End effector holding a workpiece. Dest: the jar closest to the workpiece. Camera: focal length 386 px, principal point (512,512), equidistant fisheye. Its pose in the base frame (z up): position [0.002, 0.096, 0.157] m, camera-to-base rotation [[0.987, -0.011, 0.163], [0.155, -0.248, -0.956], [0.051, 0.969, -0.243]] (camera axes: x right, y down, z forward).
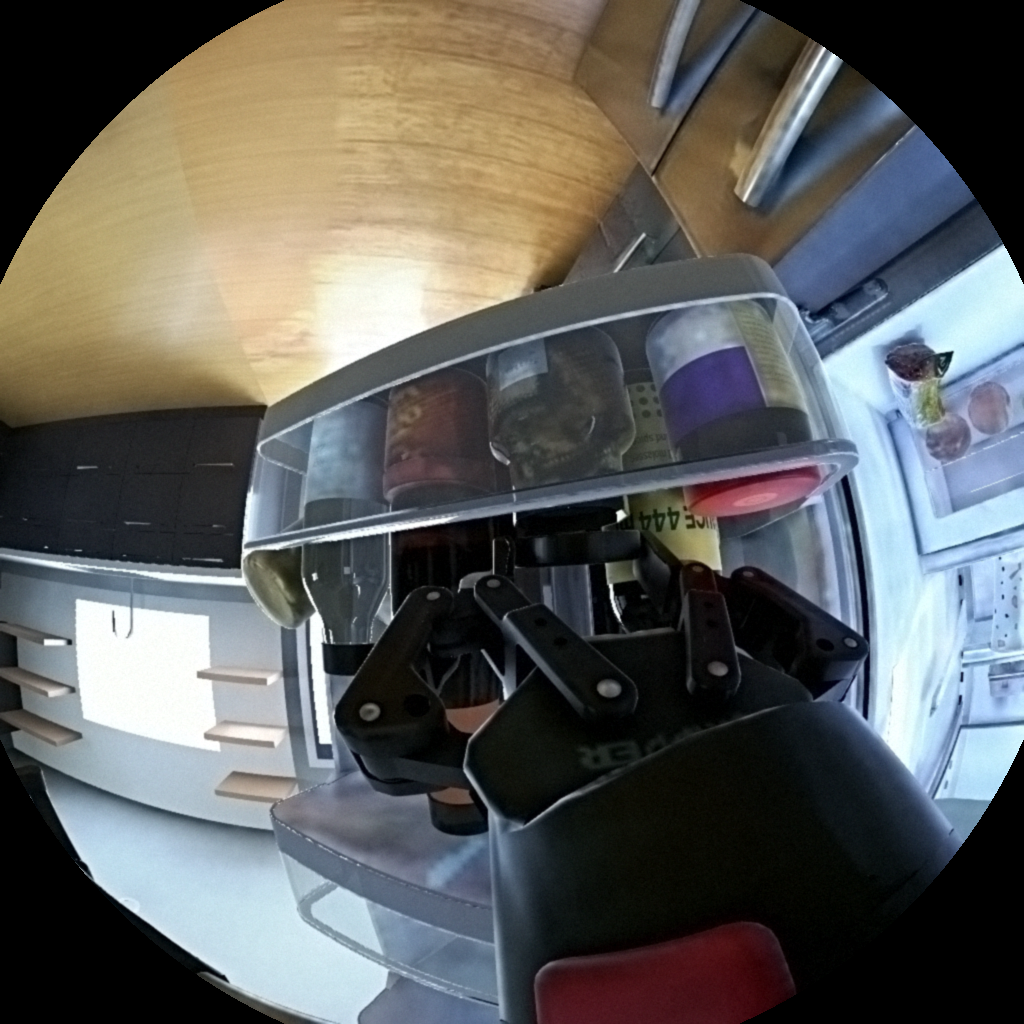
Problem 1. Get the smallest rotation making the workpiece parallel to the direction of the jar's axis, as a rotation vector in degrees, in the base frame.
[-7, -2, 0]

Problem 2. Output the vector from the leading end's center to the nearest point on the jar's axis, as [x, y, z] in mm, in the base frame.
[0.8, -2.1, 0.0]

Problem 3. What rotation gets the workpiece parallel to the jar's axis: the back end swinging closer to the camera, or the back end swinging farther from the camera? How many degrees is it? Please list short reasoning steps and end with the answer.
If it were straight, the workpiece would be seen about 80° from end-on
It's seen about 88° from end-on
Its back end leans 88 - 80 = 8° farther from the camera, so its leading end points closer to the camera
Answer: closer, 8 degrees

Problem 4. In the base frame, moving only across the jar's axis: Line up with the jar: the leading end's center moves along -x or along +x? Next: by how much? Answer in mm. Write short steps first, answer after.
Move right ≈ 0.1 mm, along [0.95, 0.32, 0.00]
Move farther from the camera ≈ 2.3 mm, along [0.32, -0.95, 0.00]
x: 0.1 × 0.95 + 2.3 × 0.32 = 0.8 mm
Answer: +x, 0.8 mm

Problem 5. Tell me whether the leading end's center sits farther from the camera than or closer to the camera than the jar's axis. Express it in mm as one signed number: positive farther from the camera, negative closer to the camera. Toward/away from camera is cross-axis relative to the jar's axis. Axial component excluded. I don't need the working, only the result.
-2.3

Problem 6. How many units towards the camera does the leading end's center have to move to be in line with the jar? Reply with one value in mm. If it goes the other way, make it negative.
-2.3

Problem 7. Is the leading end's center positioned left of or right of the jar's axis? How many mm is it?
left, 0.1 mm

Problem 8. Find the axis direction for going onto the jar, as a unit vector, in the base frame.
[0.00, 0.00, -1.00]

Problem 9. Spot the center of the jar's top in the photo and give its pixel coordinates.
(571,522)

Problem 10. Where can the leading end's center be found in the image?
(572,536)

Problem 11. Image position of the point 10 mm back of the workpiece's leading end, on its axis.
(574,558)

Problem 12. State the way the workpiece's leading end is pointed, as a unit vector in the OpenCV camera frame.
[-0.06, -0.99, 0.11]

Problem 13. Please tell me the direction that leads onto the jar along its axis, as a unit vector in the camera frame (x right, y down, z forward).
[-0.05, -0.97, 0.24]

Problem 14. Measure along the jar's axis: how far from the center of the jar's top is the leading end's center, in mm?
6.8 mm

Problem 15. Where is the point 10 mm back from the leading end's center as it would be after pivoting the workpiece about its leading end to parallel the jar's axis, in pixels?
(574,558)

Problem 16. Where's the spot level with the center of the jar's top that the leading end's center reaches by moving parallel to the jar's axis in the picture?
(571,521)
